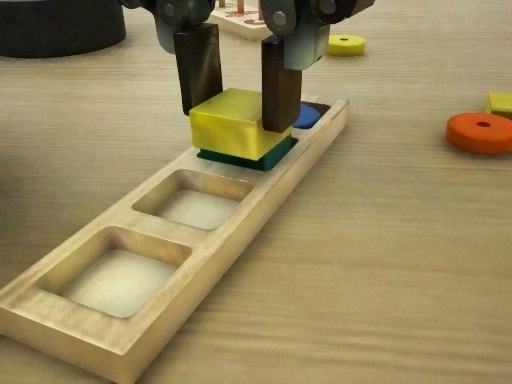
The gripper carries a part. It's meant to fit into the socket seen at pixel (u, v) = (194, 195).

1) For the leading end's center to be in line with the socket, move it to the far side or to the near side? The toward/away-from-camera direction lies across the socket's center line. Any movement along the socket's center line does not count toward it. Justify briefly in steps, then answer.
Leading end at (243, 140), socket at (194, 195)
Gap along the axis ≈ 16.1 mm
Pushed straight in, it lands at (244, 172)
Its miss has a component of 19.5 px to the far side
Scale that way ≈ 1.13 px/mm
Offset = 19.5 / 1.13 = 17.3 mm
Answer: Near side
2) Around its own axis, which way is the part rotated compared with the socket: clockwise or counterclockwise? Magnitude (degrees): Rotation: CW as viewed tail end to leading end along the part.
Clockwise, 4°
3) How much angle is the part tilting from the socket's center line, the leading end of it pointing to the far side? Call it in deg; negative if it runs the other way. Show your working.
Leading end at (243, 140)
10 mm back along its center line: (242, 118)
If it were straight, that would be at (242, 118)
The difference has a component of 0.1 px to the far side
At about 0.91 px/mm, that's 0.1 / 0.91 = 0.1 mm
Its tail end leans asin(0.1 / 10) = 1° that way, so its leading end points to the near side
Answer: -1
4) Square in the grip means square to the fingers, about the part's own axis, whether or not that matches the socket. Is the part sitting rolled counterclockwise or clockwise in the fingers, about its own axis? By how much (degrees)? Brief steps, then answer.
Across its leading end, its midline runs from (212, 133) to (276, 146)
Square in the fingers, that would run from (212, 134) to (276, 146)
So it's rolled about 0°
Answer: 0°
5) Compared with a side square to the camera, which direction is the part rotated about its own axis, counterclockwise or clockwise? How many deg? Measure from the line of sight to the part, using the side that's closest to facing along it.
Clockwise, 32°
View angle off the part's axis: 66°
